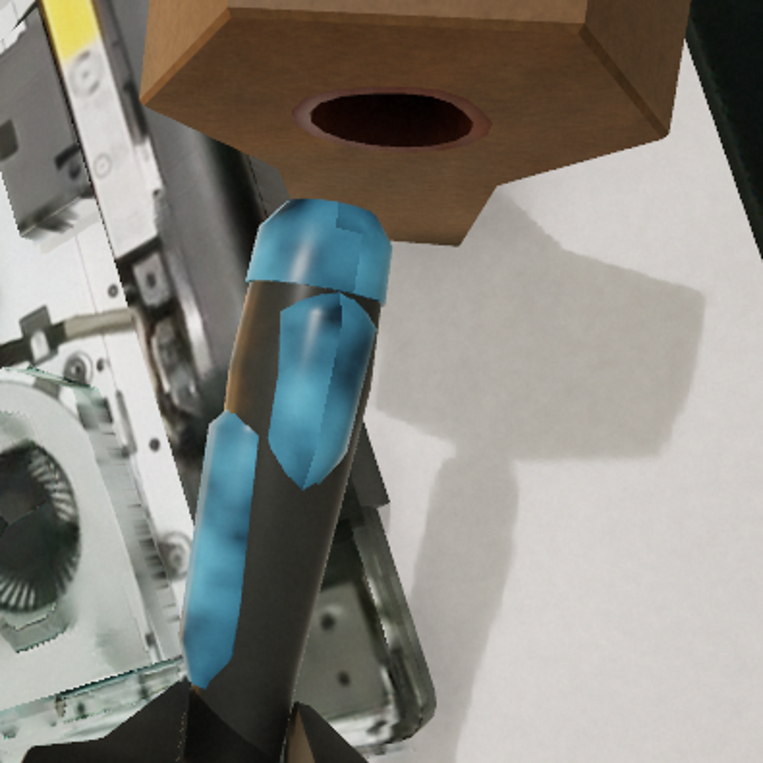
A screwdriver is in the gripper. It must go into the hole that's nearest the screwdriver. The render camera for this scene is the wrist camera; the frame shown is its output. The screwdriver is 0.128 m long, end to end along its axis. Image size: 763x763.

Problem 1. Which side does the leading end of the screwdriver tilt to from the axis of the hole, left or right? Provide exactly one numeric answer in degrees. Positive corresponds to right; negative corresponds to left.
+4
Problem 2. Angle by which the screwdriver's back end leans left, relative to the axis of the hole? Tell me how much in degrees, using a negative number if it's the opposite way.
+4
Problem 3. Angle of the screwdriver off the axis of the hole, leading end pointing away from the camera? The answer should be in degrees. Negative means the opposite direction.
-1
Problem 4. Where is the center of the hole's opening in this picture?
(391, 121)
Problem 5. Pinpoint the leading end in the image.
(331, 210)
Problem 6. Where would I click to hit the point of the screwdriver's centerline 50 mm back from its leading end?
(249, 650)
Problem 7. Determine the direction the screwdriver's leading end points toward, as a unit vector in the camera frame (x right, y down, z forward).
[0.17, -0.98, -0.12]
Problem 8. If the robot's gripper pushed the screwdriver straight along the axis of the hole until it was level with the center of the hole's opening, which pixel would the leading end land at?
(342, 117)
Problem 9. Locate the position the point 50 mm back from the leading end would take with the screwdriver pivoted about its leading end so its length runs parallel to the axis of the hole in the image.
(275, 657)
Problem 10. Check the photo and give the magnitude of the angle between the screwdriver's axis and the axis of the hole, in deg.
4 degrees
